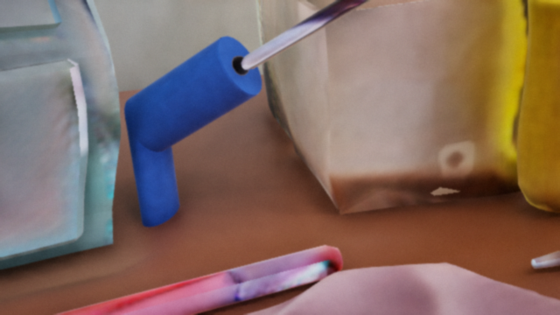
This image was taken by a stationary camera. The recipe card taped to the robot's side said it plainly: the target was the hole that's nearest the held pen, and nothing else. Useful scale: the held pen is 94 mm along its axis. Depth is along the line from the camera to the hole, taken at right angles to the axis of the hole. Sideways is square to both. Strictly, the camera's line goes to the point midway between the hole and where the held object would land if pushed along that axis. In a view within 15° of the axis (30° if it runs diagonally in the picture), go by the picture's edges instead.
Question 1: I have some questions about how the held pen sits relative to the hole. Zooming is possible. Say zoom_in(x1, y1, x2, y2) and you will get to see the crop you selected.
zoom_in(200, 10, 320, 130)
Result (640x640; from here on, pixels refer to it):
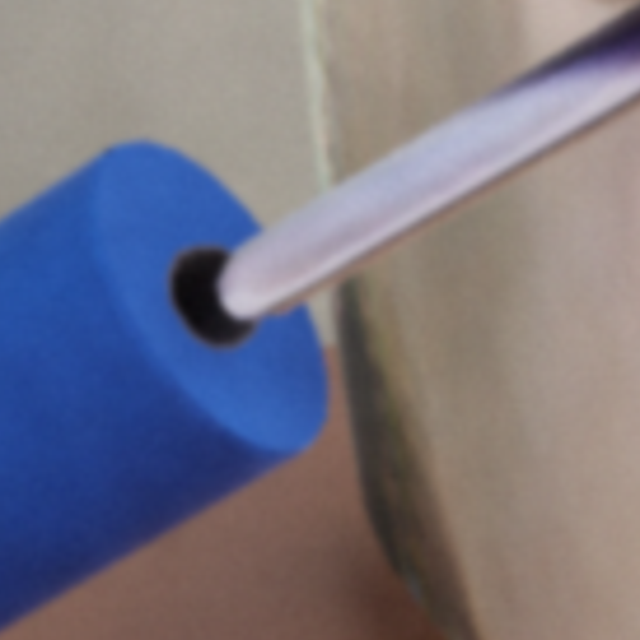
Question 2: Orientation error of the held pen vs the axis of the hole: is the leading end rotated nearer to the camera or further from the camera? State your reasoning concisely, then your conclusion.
If it were straight, the held pen would be seen about 64° from end-on
It's seen about 68° from end-on
Its tail end leans 68 - 64 = 4° further from the camera, so its leading end points nearer to the camera
=> Nearer
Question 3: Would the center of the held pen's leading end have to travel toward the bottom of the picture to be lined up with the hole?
No
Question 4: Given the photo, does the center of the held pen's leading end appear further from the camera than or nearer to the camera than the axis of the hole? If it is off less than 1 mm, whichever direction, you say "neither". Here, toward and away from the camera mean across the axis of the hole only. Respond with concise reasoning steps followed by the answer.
Leading end at (240, 293), hole at (215, 295)
Gap along the axis ≈ 3.4 mm
Pushed straight in, it lands at (194, 322)
Its miss has a component of 32.2 px nearer to the camera
Scale that way ≈ 8.03 px/mm
Offset = 32.2 / 8.03 = 4.0 mm
=> Nearer
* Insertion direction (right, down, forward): [-0.78, 0.42, 0.46]
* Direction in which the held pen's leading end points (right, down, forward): [-0.81, 0.44, 0.39]
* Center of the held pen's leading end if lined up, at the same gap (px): (261, 267)
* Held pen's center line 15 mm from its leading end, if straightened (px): (452, 161)
